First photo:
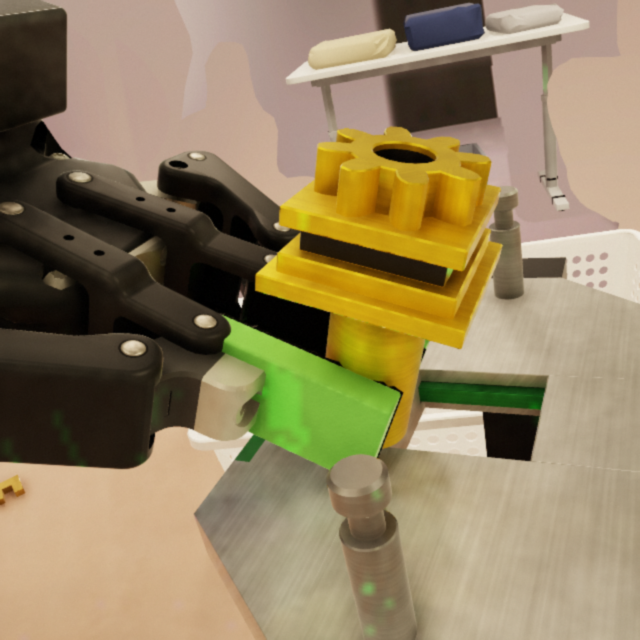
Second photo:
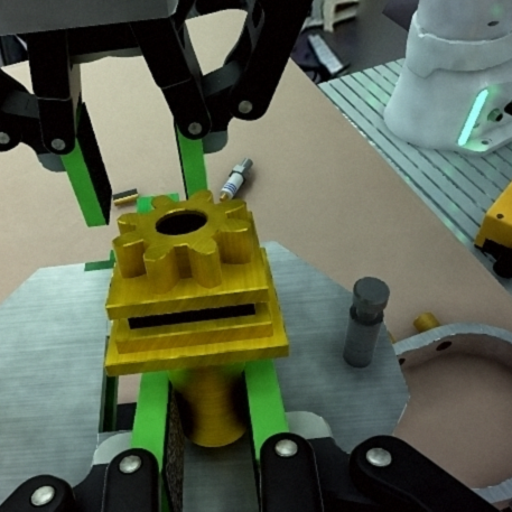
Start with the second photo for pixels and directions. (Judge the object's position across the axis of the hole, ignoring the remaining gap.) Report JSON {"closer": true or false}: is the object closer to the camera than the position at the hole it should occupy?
{"closer": true}
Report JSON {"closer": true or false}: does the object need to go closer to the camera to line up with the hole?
{"closer": false}
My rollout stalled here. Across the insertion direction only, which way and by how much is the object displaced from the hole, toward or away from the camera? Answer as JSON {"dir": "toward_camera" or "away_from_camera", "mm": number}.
{"dir": "toward_camera", "mm": 25.2}
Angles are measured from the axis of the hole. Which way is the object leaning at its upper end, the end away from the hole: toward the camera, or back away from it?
Back away from it
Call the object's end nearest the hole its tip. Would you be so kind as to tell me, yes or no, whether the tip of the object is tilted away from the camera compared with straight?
No
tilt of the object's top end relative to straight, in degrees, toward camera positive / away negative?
-16°
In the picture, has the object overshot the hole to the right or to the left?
It has overshot to the right.
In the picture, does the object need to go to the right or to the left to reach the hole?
It needs to go to the left.
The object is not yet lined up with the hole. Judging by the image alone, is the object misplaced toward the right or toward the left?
Toward the right
